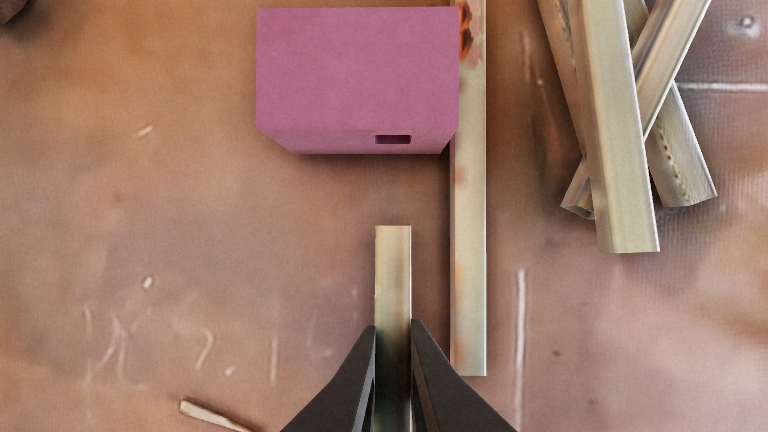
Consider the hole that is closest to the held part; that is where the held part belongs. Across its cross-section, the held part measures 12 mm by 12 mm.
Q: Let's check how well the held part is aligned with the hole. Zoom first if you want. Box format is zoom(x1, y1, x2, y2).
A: zoom(260, 70, 590, 400)
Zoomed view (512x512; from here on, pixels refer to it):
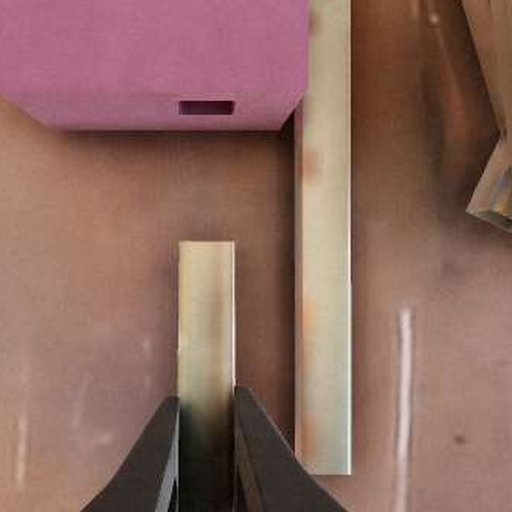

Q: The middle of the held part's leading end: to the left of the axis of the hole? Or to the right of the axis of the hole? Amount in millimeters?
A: Right, 1 mm

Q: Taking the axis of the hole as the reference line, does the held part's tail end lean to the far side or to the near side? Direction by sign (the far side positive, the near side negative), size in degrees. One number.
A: -8

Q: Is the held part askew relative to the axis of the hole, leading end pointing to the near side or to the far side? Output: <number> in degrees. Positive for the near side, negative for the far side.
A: -8

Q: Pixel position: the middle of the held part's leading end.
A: (207, 244)

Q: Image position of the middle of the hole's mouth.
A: (205, 108)

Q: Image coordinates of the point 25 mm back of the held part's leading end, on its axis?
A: (207, 358)

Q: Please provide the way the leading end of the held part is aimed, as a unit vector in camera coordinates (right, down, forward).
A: [0.01, -0.99, 0.15]

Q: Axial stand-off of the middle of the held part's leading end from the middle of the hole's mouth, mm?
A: 30 mm

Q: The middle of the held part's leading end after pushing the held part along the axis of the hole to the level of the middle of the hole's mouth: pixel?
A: (208, 110)

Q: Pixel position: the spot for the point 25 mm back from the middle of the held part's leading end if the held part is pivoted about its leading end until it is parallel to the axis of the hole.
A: (207, 356)

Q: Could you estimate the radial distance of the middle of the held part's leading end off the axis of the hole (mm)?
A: 2 mm
